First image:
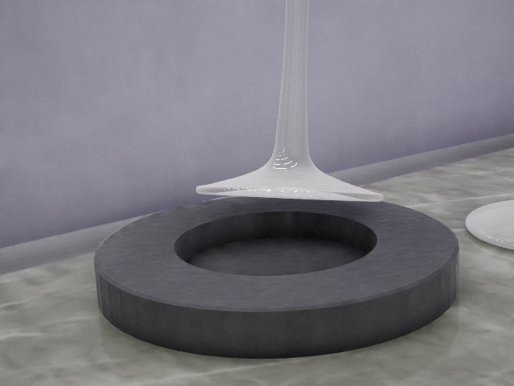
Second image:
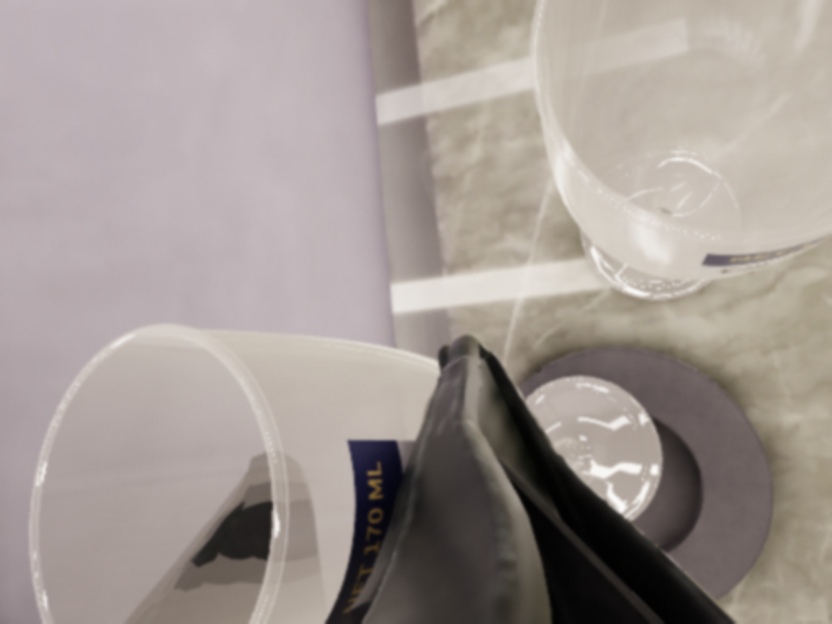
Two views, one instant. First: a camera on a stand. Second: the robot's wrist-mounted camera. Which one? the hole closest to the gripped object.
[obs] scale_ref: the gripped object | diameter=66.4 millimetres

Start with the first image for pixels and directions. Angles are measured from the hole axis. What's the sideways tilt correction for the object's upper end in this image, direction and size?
Left, 5°
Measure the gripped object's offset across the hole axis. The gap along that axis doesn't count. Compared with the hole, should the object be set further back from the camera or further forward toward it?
Further forward
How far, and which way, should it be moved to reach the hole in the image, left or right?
5.4 mm left
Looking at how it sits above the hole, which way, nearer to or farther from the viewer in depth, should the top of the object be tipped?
Toward the viewer
